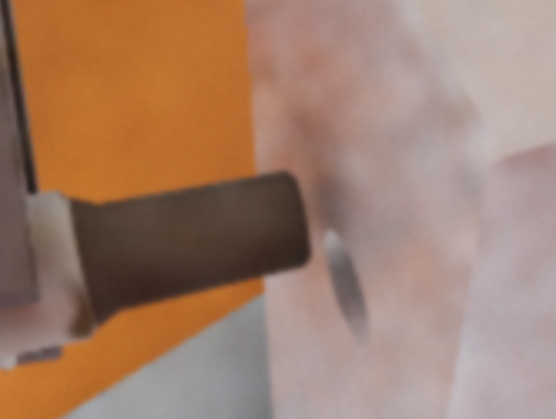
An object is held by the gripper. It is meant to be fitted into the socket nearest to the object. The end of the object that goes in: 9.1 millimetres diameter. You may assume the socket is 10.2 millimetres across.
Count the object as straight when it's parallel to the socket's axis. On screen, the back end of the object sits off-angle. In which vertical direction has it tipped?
Up

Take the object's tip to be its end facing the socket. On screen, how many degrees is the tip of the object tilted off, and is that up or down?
6°, down

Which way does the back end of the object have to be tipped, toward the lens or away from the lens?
Toward the lens

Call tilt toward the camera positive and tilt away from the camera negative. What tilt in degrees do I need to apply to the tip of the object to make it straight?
-6°

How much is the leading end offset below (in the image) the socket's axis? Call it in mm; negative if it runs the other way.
-7

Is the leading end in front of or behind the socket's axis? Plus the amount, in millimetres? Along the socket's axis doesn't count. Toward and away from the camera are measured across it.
behind, 1 mm

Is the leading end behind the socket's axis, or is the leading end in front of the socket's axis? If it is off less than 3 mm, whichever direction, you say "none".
none
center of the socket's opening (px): (346, 288)
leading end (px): (302, 217)
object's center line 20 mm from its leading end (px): (69, 266)
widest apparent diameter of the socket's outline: 121 px
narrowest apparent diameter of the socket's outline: 27 px
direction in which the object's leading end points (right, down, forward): [0.98, -0.20, 0.01]
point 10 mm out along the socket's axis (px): (234, 324)
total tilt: 8 degrees
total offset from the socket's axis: 7 mm
